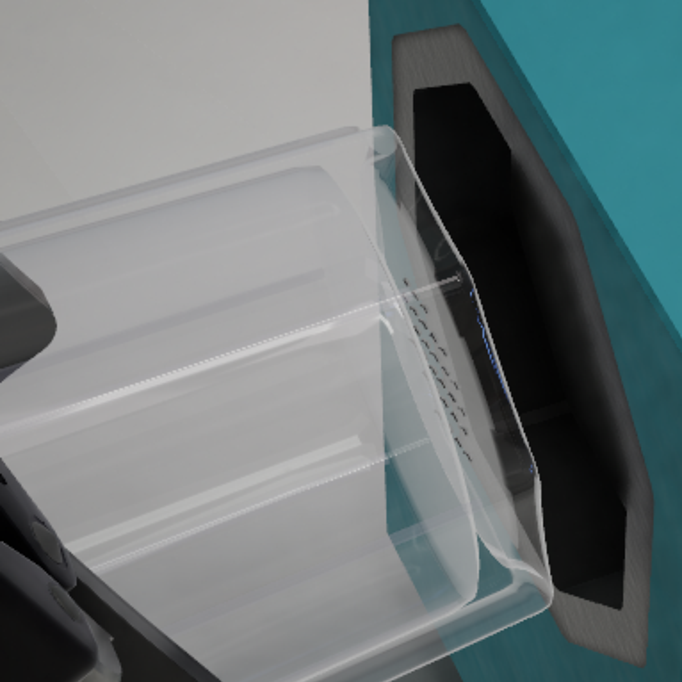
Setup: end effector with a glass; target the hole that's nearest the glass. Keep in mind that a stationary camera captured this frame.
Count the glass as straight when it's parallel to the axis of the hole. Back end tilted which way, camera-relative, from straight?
Away from the camera.
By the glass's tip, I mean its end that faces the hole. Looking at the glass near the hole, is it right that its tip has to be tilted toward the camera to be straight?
No
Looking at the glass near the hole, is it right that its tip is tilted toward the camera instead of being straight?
Yes
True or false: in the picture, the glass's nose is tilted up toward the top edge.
True
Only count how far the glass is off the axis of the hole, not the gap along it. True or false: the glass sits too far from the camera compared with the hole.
True
